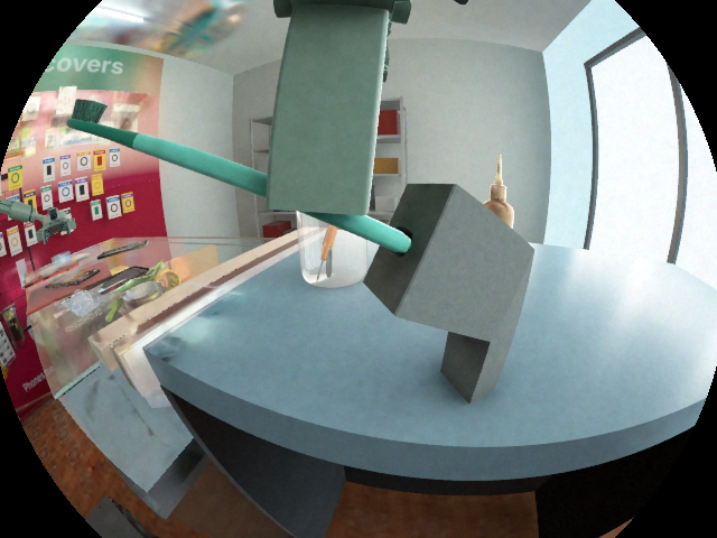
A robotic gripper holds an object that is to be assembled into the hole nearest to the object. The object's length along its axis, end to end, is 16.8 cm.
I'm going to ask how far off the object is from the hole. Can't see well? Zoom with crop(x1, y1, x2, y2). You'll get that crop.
crop(280, 140, 450, 310)
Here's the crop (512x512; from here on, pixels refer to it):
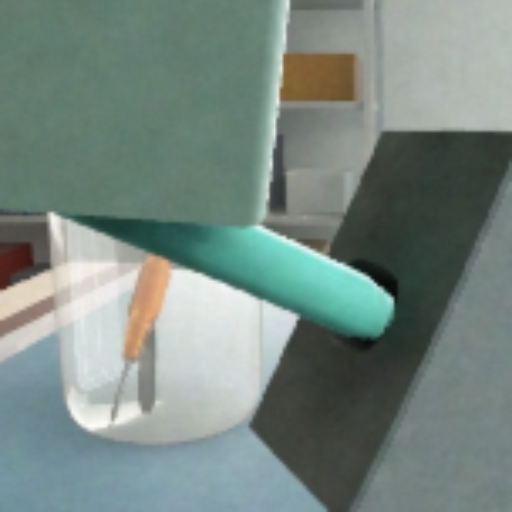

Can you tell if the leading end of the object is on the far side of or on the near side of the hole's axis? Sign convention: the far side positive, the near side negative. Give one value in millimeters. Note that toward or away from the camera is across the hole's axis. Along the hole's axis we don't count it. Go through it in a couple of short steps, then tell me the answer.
Leading end at (387, 319), hole at (357, 304)
Gap along the axis ≈ 0.9 mm
Pushed straight in, it lands at (394, 323)
Its miss has a component of 41.2 px to the near side
Scale that way ≈ 5.05 px/mm
Offset = 41.2 / 5.05 = 8.2 mm
Answer: -8.2

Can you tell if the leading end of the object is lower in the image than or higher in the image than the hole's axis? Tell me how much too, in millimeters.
Lower, 0.1 mm

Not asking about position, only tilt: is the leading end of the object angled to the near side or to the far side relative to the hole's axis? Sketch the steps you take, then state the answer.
If it were straight, the object would be seen about 58° from end-on
It's seen about 74° from end-on
Its tail end leans 74 - 58 = 16° to the far side, so its leading end points to the near side
Answer: Near side

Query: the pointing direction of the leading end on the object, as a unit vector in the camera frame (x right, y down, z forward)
[0.91, 0.38, 0.14]

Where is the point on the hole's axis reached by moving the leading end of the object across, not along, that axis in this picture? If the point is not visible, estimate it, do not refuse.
(350, 301)

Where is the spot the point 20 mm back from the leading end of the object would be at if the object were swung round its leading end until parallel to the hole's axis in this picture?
(205, 237)

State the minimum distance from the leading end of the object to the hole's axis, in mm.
8.2 mm
